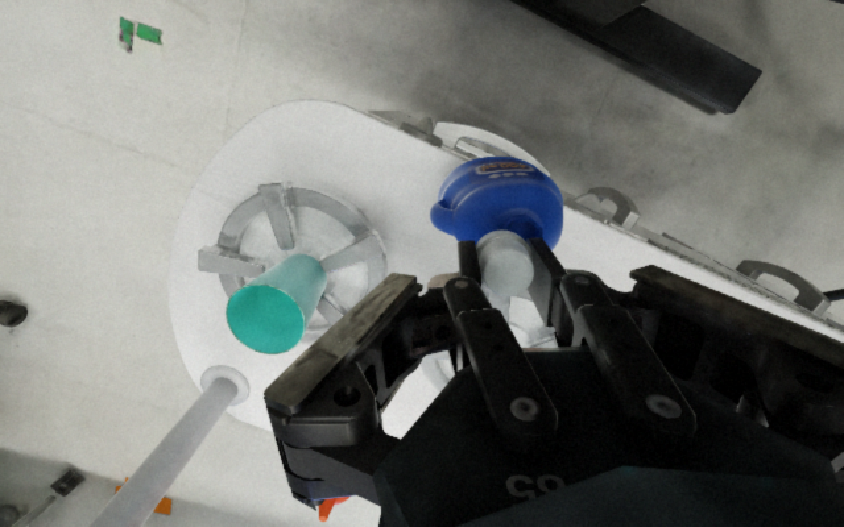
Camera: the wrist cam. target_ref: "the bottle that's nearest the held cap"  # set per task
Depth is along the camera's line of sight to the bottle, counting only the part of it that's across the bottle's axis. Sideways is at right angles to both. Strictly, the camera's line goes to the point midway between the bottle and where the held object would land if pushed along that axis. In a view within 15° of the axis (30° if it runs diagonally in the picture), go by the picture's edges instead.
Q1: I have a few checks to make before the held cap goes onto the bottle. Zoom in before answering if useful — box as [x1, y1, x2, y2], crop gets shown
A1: [400, 170, 550, 320]
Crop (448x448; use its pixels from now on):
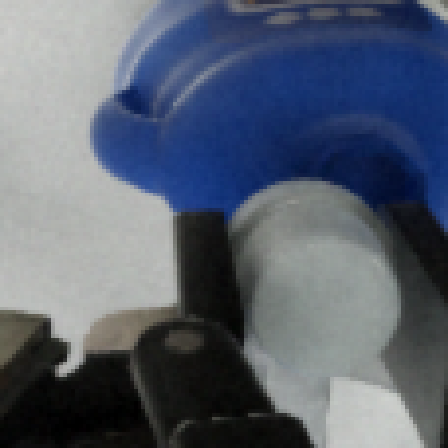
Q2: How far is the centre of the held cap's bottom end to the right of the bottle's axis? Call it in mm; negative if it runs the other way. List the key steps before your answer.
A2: Leading end at [300, 262], bottle at [365, 207]
Gap along the axis ≈ 9.0 mm
Pushed straight on, it lands at [292, 242]
Its miss has a component of 80.4 px to the left
Scale that way ≈ 6.72 px/mm
Offset = 80.4 / 6.72 = 12.0 mm
Answer: -12.0
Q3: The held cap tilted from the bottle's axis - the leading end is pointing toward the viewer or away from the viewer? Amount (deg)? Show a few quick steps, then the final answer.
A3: Leading end at [300, 262]
20 mm back along its center line: [320, 301]
If it were straight, that would be at [321, 316]
The difference has a component of 13.6 px toward the viewer
At about 7.06 px/mm, that's 13.6 / 7.06 = 1.9 mm
Its tail end leans asin(1.9 / 20) = 5° that way, so its leading end points away from the viewer
Answer: away, 5 deg
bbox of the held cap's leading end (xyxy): [215, 178, 386, 343]
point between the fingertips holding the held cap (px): [296, 268]
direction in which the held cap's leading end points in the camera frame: [0.06, -0.26, 0.96]
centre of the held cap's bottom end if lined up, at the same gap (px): [376, 226]
